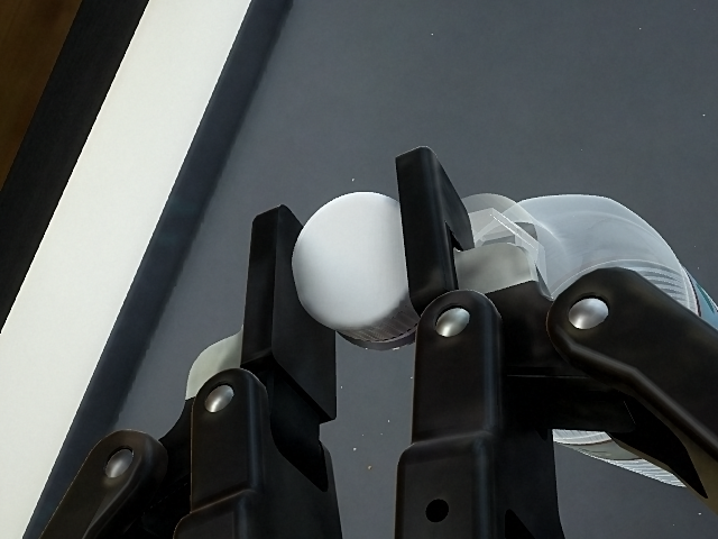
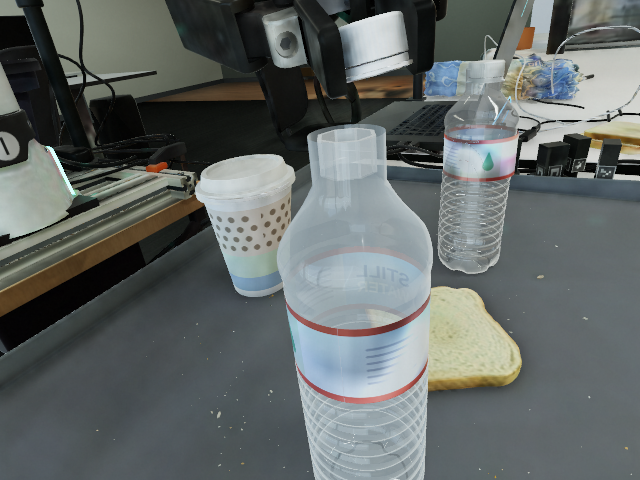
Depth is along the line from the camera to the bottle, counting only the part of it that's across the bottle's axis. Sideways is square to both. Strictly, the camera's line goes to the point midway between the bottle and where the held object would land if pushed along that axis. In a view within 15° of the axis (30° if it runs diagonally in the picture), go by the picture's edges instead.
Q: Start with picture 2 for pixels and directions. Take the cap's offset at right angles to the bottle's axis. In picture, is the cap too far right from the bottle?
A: Yes
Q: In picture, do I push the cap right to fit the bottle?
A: No
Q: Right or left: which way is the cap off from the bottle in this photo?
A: It's off to the right.
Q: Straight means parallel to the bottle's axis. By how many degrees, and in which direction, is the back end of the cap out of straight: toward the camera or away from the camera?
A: 4°, away from the camera
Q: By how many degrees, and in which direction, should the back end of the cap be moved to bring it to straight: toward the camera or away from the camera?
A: 4°, toward the camera
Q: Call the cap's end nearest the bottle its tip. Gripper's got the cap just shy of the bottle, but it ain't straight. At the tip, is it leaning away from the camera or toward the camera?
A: Toward
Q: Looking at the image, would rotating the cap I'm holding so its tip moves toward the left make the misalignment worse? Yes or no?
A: No
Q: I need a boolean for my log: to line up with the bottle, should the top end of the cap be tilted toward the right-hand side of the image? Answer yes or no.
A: yes
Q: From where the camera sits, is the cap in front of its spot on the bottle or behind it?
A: behind
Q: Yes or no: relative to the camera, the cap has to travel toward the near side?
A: Yes
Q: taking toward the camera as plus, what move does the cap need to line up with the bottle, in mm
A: +9.0 mm
